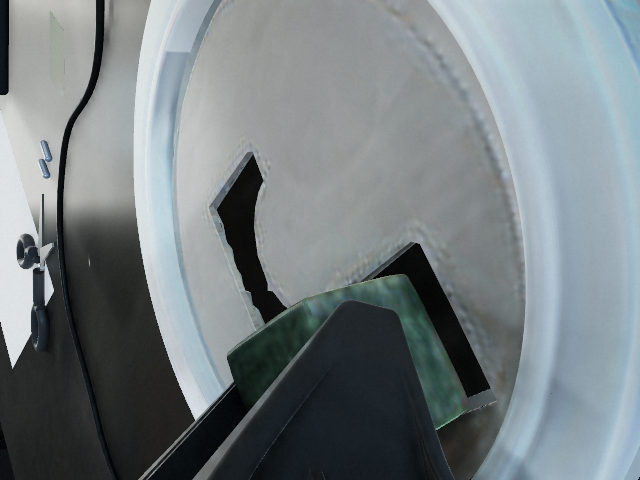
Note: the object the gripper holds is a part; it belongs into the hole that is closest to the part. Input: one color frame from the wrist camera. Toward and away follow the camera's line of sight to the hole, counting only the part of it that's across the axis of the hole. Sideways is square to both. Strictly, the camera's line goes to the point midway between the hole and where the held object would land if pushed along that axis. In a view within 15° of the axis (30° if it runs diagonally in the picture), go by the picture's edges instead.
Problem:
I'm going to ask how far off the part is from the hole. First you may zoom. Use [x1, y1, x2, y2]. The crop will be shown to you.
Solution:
[280, 110, 640, 470]
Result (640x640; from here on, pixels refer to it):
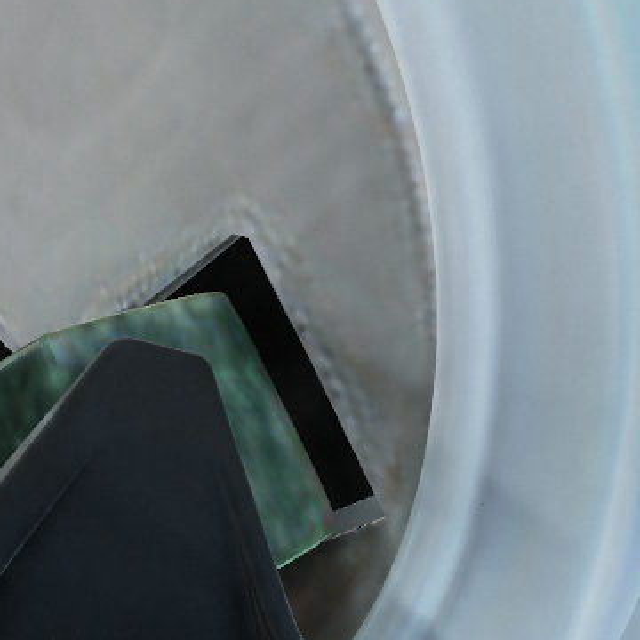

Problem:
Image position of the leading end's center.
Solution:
[197, 445]

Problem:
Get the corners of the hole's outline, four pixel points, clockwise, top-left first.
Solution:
[82, 349], [242, 225], [392, 518], [189, 591]

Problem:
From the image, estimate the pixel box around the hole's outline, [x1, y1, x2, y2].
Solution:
[82, 225, 392, 591]

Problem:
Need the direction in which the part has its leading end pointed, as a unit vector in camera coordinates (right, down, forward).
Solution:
[0.71, -0.11, 0.70]

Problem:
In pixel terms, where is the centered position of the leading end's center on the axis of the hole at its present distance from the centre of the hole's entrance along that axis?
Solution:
[202, 426]

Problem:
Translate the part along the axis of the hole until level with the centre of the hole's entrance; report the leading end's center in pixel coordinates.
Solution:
[209, 440]

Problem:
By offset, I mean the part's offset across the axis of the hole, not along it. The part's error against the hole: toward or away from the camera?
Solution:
Away

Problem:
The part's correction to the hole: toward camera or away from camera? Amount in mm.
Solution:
Toward camera, 2.1 mm.

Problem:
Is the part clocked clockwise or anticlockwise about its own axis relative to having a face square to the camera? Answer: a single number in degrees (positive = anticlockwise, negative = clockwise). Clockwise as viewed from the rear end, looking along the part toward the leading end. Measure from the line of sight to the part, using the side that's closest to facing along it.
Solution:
3

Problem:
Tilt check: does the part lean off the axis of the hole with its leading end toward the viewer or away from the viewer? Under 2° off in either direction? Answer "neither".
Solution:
away
